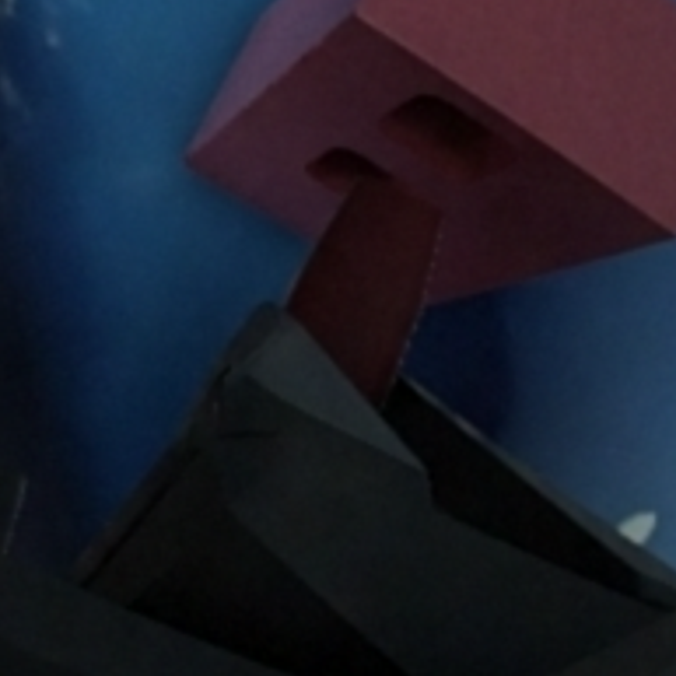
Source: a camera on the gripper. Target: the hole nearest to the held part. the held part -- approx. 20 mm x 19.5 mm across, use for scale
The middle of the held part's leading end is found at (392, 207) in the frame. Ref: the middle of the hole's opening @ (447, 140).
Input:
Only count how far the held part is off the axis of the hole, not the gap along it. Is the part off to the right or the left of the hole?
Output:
It's off to the left.
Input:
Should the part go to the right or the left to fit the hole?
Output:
It should go to the right.
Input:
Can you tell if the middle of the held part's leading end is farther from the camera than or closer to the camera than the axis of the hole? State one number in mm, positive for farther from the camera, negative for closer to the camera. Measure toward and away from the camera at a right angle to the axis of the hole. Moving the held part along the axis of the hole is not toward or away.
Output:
1.5
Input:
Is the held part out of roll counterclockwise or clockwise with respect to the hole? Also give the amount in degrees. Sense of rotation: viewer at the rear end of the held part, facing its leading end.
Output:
Counterclockwise, 14 degrees
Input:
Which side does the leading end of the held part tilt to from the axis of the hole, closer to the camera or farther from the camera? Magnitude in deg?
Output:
Closer, 1 degree
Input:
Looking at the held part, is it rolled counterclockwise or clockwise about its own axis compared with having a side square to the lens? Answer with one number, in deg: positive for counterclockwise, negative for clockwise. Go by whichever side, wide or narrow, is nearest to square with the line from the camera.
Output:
-6
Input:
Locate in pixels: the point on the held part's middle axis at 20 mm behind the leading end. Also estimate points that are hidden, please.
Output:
(347, 313)
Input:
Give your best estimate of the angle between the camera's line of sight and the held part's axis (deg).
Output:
67 degrees
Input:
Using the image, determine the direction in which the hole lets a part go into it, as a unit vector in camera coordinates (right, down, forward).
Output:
[0.41, -0.82, 0.39]
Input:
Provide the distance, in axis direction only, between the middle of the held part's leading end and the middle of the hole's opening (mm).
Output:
14.8 mm
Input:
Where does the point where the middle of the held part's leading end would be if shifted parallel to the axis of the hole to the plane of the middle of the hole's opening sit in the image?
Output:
(423, 135)
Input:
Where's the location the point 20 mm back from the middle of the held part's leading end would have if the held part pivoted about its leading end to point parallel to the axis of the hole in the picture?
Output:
(346, 312)
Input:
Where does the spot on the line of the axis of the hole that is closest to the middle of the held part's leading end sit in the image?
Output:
(417, 213)
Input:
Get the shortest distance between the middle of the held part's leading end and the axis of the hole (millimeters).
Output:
4.5 mm
